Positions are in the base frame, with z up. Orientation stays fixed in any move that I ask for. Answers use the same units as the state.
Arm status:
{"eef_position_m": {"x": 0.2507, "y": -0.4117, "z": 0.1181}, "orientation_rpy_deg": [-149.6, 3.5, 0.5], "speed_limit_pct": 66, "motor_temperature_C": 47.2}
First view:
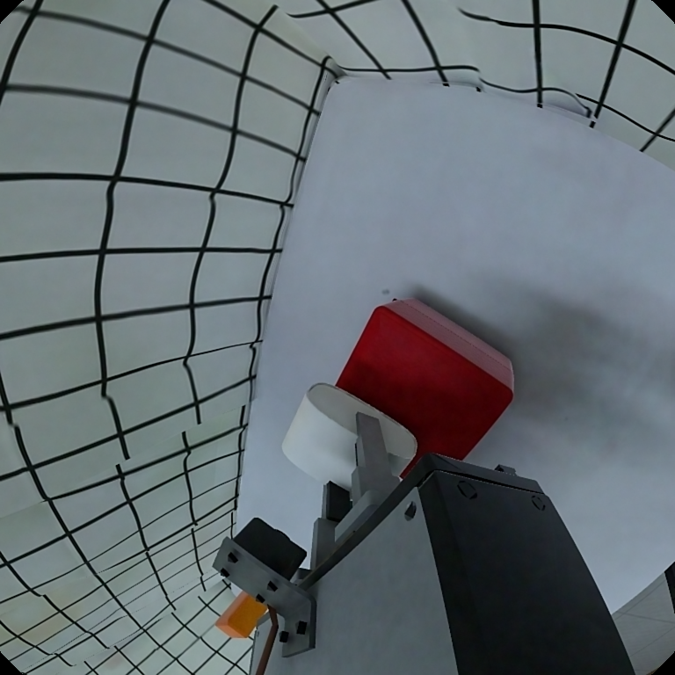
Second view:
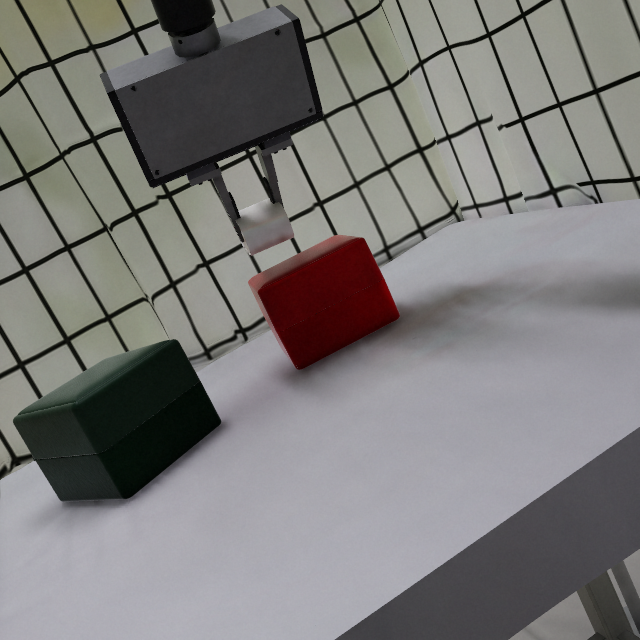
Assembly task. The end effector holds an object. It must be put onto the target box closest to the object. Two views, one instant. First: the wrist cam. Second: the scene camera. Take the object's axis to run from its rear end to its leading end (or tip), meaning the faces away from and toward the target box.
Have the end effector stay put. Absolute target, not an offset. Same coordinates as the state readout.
{"x": 0.2507, "y": -0.4117, "z": 0.1181}
